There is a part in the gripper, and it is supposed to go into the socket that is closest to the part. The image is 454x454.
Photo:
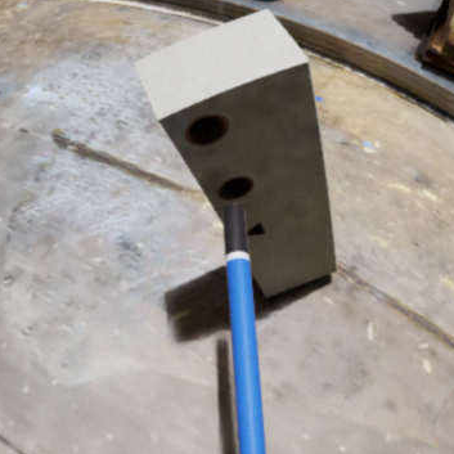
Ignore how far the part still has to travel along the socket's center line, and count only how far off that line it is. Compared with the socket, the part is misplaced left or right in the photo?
Left
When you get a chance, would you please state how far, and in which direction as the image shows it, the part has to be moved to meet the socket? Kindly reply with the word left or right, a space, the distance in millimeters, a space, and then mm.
right 3 mm
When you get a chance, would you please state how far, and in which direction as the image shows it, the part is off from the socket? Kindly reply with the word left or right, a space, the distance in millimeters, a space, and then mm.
left 3 mm
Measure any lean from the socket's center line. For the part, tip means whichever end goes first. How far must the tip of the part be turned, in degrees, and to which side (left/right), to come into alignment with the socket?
14 degrees, left
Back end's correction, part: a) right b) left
a
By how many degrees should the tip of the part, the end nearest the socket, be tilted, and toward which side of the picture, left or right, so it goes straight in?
14° to the left
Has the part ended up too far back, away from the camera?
Yes
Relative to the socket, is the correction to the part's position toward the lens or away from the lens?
Toward the lens
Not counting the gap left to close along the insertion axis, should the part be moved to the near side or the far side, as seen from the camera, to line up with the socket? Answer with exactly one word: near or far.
near
